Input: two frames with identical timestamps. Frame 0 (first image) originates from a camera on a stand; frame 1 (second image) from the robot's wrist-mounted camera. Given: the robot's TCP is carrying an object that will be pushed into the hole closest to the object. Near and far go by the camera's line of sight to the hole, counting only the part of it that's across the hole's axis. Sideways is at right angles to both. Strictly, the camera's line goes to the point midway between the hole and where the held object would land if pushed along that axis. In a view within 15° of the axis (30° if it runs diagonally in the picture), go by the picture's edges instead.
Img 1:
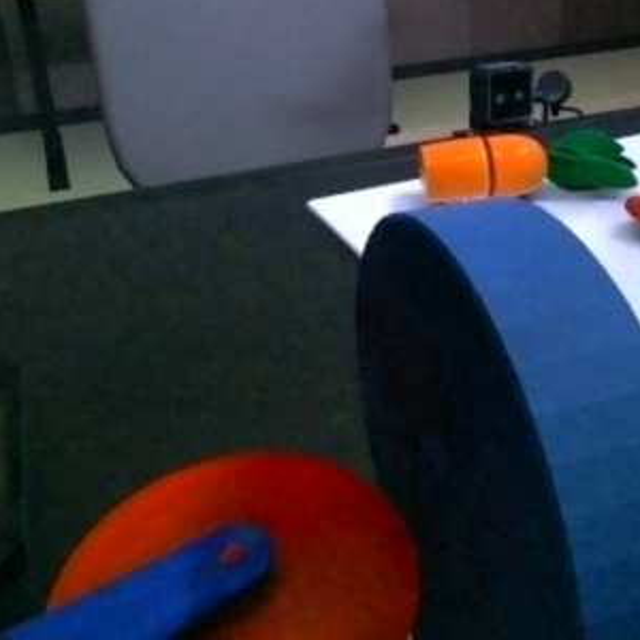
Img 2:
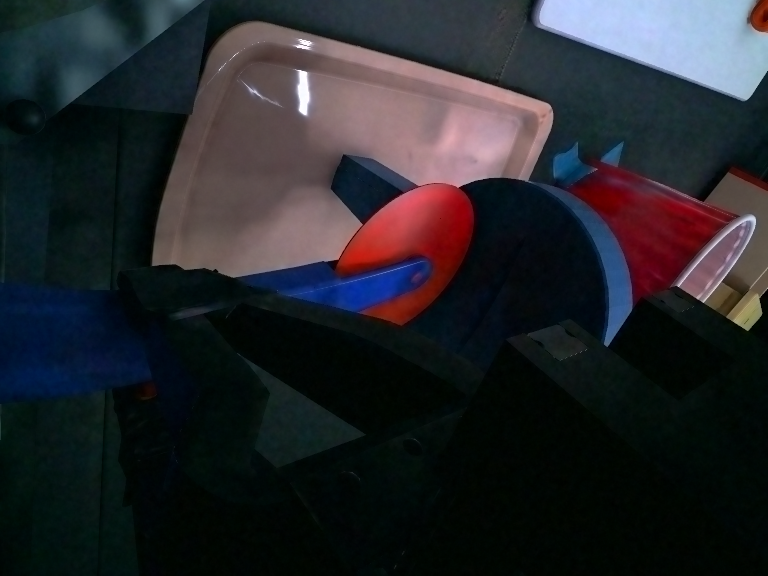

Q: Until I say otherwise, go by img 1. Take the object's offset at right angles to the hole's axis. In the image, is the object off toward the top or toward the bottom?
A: Bottom

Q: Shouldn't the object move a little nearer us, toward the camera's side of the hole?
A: Yes

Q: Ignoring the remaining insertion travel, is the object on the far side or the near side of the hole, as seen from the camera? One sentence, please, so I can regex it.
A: It is on the far side.

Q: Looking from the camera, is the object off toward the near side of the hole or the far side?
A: Far side

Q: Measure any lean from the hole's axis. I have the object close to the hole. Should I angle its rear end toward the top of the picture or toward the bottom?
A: Top

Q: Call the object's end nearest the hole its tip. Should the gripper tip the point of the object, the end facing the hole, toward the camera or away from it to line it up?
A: Toward the camera
